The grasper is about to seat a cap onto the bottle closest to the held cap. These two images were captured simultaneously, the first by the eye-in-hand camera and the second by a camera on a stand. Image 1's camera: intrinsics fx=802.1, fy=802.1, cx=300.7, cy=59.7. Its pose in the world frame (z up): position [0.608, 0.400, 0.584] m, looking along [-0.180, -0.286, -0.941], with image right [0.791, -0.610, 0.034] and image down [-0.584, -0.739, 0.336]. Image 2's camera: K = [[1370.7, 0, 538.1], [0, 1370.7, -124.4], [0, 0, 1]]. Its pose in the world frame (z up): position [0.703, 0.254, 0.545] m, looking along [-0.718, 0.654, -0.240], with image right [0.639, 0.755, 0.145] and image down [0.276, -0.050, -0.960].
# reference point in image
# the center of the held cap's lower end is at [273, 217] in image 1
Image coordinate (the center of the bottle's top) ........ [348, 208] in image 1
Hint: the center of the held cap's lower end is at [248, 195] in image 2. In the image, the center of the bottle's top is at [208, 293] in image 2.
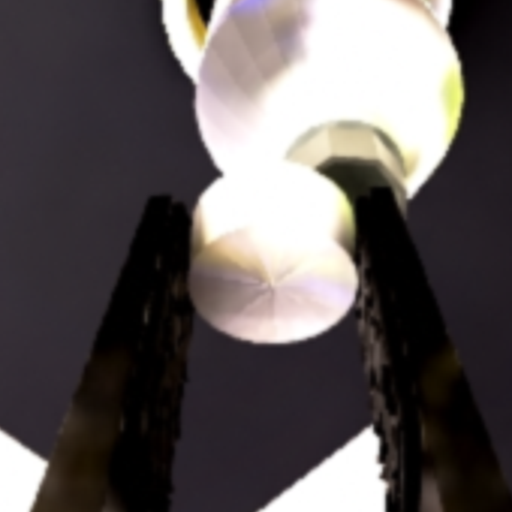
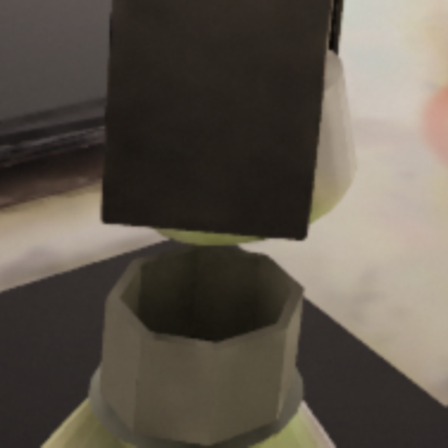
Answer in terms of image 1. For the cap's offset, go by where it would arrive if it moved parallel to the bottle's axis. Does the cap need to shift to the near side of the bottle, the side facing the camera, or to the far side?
far
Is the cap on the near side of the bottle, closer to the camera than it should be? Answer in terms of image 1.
Yes
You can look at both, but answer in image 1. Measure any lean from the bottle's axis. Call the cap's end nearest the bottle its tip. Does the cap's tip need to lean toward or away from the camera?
It needs to lean away from the camera.
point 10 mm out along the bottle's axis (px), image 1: [354, 237]
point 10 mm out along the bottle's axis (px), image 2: [215, 219]
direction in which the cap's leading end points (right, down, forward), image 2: [0.06, 0.97, 0.24]
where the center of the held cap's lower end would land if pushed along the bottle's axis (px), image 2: [243, 236]
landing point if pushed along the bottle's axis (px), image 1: [273, 200]
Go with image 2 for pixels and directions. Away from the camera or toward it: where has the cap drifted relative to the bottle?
Away from it
